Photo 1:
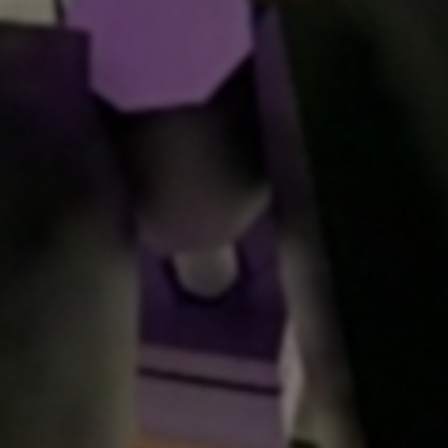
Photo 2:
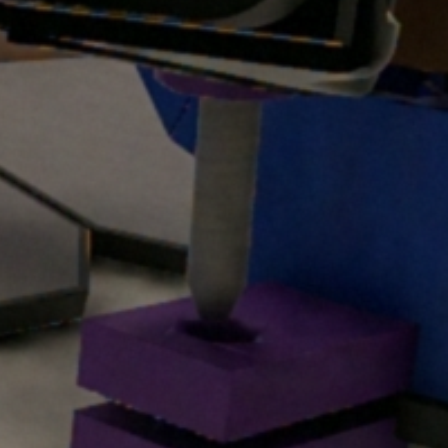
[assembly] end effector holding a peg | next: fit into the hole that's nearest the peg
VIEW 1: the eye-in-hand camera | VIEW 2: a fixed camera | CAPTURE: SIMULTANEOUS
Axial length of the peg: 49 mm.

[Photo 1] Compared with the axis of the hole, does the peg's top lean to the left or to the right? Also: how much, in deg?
1 degree left

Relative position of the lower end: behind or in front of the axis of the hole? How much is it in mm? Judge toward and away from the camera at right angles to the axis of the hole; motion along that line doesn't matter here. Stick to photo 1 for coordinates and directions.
2.4 mm in front

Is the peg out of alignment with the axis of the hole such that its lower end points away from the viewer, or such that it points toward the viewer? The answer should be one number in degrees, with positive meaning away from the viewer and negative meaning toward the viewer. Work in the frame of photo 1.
+4

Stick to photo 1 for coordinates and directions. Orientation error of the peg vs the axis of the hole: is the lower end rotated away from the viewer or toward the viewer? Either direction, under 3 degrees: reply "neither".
Away
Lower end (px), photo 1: (210, 284)
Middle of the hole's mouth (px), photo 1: (207, 273)
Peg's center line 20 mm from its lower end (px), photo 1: (193, 204)
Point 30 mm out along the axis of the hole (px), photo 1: (181, 122)
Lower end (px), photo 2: (213, 318)
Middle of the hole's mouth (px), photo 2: (218, 328)
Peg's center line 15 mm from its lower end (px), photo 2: (224, 174)
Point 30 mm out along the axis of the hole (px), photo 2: (254, 35)
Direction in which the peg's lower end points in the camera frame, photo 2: [-0.02, 0.93, 0.36]
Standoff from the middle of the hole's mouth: 1.7 mm
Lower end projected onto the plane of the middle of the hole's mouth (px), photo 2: (211, 334)
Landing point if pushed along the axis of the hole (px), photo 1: (211, 291)

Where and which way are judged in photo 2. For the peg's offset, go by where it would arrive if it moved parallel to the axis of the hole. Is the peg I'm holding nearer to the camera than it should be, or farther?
It's nearer than it should be.

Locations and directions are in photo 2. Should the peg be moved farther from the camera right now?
Yes

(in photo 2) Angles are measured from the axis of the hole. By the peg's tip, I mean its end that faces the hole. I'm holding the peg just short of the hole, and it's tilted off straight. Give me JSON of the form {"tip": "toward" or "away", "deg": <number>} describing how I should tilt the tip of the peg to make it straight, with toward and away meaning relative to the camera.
{"tip": "toward", "deg": 4}

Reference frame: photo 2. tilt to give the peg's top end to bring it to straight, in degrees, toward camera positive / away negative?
-4°
